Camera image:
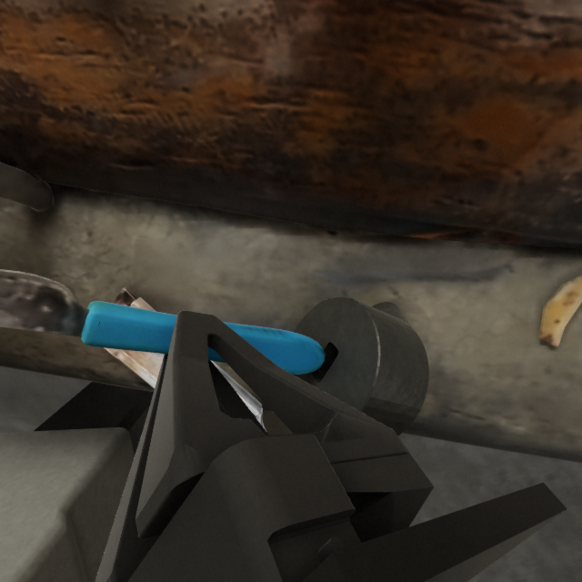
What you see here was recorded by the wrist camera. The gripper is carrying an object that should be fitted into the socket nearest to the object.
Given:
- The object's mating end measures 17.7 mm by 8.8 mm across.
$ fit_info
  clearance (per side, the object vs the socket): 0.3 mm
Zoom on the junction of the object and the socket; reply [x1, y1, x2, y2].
[210, 280, 350, 420]
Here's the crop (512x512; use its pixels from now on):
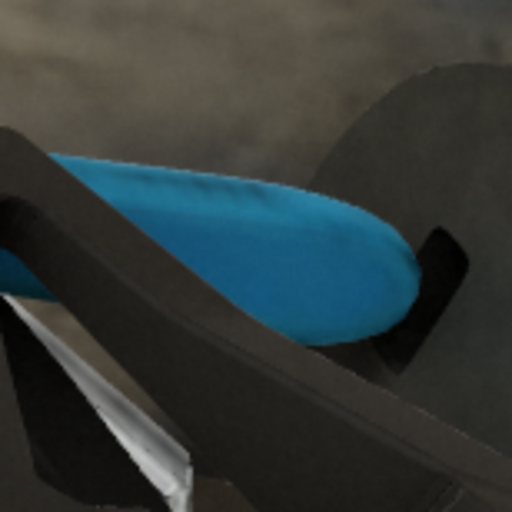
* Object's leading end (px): [402, 283]
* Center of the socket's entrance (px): [418, 300]
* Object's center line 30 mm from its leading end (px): [208, 254]
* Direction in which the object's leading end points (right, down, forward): [0.78, 0.21, 0.60]
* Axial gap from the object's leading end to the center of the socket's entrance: 2 mm
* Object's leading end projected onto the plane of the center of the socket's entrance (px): [412, 286]
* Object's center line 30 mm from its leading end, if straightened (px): [210, 227]
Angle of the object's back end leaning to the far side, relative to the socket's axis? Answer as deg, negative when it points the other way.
-2
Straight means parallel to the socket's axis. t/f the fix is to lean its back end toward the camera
false
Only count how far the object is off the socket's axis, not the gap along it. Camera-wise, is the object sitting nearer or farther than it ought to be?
farther
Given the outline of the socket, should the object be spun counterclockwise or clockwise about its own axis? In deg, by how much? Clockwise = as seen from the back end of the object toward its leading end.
Clockwise, 1°
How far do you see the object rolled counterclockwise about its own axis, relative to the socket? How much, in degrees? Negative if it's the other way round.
1
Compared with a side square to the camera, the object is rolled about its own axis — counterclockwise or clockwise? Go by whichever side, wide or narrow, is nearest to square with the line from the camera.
Clockwise
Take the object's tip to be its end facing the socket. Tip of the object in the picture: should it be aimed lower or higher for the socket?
lower
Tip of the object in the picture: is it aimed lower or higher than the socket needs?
higher
